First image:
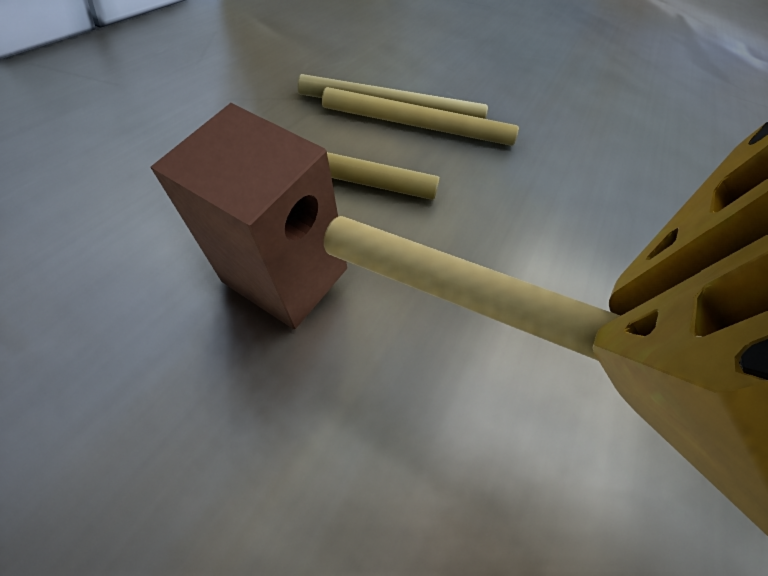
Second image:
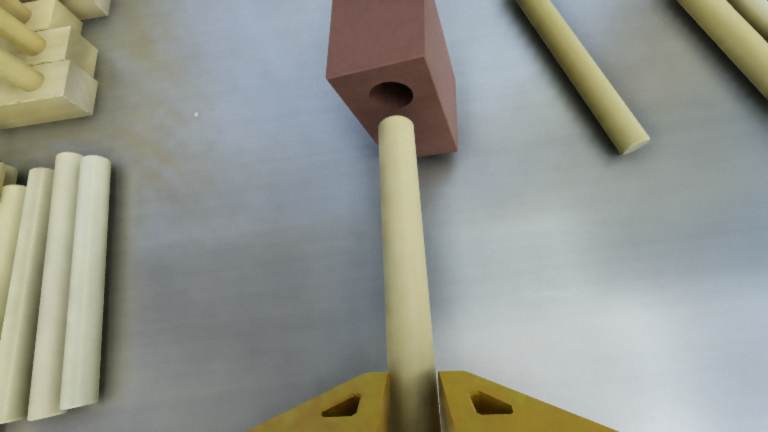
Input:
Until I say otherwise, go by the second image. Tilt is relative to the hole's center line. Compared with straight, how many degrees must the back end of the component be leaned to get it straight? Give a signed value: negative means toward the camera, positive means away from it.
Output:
+7°
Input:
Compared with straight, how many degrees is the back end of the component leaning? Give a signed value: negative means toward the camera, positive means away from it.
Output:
-7°
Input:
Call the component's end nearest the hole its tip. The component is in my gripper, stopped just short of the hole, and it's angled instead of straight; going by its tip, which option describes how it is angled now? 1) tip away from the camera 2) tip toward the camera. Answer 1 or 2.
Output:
1
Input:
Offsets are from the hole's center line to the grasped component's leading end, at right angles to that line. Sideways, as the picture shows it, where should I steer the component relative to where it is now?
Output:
Further left
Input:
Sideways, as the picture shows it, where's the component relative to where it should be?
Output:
Too far right
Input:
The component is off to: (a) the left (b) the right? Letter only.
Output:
b
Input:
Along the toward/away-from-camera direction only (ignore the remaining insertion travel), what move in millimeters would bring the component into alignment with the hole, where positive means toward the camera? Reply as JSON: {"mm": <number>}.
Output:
{"mm": 0.8}
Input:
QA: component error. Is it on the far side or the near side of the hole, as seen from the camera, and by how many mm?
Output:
Far side, 0.8 mm
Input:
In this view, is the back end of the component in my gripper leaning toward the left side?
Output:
No
